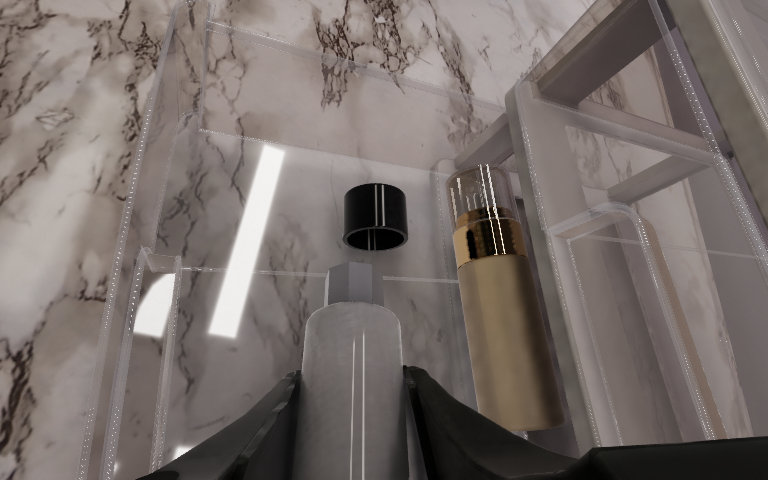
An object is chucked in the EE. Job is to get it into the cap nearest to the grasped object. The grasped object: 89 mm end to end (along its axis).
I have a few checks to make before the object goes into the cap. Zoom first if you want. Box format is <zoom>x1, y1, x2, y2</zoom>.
<zoom>210, 120, 570, 480</zoom>
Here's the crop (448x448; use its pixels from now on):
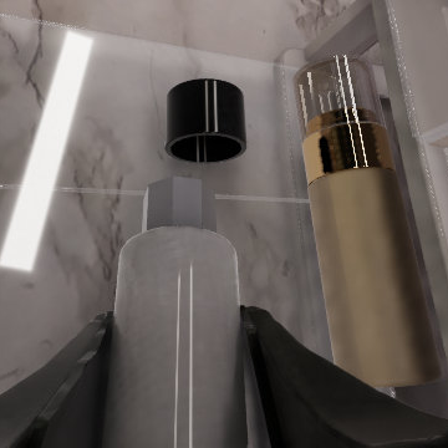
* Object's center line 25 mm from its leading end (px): (178,269)
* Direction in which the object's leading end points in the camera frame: [-0.03, -0.80, 0.60]
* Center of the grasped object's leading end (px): (179,195)

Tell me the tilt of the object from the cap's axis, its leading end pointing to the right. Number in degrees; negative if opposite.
0
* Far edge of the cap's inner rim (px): (205,162)
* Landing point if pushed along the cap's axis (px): (179,144)
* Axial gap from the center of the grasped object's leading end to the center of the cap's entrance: 17 mm

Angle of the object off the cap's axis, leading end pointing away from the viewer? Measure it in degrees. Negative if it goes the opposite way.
+15

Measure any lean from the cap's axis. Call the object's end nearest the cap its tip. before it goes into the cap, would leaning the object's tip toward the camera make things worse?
no

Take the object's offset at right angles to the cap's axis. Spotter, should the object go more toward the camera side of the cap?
No

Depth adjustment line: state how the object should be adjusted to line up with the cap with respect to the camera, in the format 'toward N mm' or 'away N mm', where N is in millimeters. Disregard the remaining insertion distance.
away 4 mm
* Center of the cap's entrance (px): (206,149)
